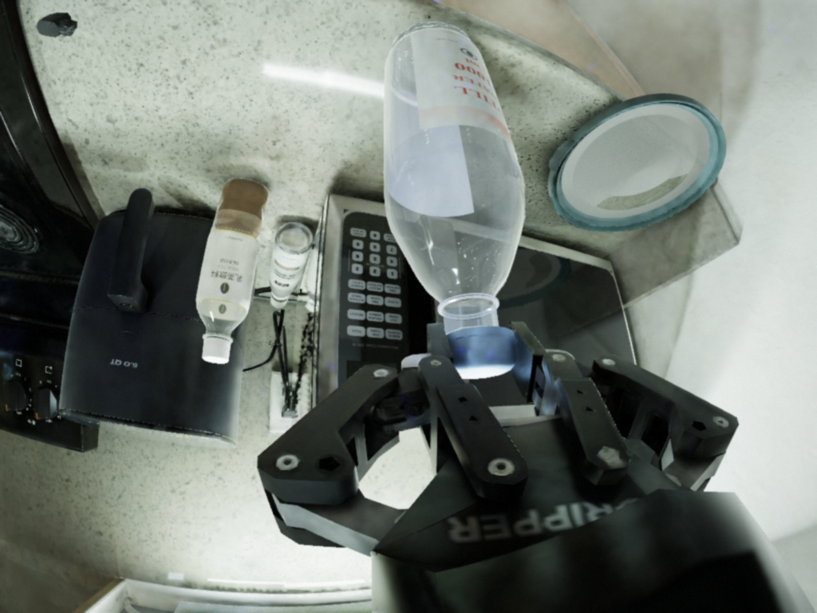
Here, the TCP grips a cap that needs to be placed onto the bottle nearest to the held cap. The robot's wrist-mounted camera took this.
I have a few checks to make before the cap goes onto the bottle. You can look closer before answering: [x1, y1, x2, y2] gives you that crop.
[420, 280, 530, 390]
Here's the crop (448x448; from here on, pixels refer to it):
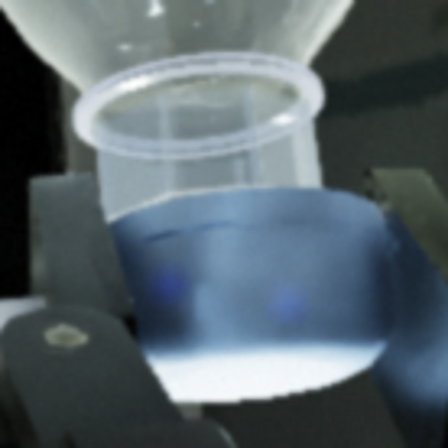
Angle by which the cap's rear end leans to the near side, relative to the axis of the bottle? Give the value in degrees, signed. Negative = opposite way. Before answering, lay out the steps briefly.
Leading end at (236, 233)
10 mm back along its center line: (243, 321)
If it were straight, that would be at (245, 321)
The difference has a component of 0.1 px to the near side
At about 2.19 px/mm, that's 0.1 / 2.19 = 0.0 mm
Its rear end leans asin(0.0 / 10) = 0° that way
=> 0
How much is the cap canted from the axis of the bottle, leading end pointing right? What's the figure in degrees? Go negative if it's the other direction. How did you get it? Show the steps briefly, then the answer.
Leading end at (236, 233)
10 mm back along its center line: (243, 321)
If it were straight, that would be at (245, 321)
The difference has a component of 1.5 px left
At about 9.29 px/mm, that's 1.5 / 9.29 = 0.2 mm
Its rear end leans asin(0.2 / 10) = 1° that way, so its leading end points right
=> 1
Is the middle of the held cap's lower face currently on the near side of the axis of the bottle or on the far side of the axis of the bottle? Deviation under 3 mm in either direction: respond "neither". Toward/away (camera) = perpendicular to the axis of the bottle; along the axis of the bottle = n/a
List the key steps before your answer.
Leading end at (236, 233), bottle at (212, 224)
Gap along the axis ≈ 4.4 mm
Pushed straight on, it lands at (232, 195)
Its miss has a component of 26.9 px to the near side
Scale that way ≈ 2.71 px/mm
Offset = 26.9 / 2.71 = 9.9 mm
=> Near side
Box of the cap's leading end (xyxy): [89, 183, 382, 275]
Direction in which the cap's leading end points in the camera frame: [-0.02, -0.92, 0.39]
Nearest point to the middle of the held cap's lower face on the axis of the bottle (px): (216, 260)
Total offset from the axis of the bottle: 10.2 mm
